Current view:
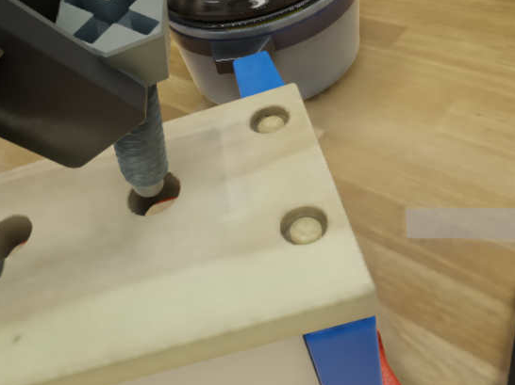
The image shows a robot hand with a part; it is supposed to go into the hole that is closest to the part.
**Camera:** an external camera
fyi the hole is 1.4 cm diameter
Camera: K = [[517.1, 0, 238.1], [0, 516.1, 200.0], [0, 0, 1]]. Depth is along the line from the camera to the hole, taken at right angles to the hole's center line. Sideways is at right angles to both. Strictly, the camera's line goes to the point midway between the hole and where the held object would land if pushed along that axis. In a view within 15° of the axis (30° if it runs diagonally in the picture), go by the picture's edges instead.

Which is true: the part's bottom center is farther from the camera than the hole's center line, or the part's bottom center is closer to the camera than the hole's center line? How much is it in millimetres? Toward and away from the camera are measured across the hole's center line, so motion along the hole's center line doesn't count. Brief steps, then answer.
Bottom at (148, 185), hole at (153, 193)
Gap along the axis ≈ 3.6 mm
Pushed straight in, it lands at (153, 194)
Its miss has a component of 1.5 px closer to the camera
Scale that way ≈ 2.71 px/mm
Offset = 1.5 / 2.71 = 0.6 mm
Final answer: Closer, 0.6 mm
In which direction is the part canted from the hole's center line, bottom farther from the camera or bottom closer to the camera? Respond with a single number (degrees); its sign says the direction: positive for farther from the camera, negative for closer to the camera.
16
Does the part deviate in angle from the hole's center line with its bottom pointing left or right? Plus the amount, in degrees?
Left, 10°
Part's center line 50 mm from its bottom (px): (112, 19)
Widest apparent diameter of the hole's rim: 56 px
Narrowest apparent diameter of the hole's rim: 38 px
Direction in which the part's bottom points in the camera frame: [-0.03, 0.52, 0.86]
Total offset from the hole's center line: 0.5 mm
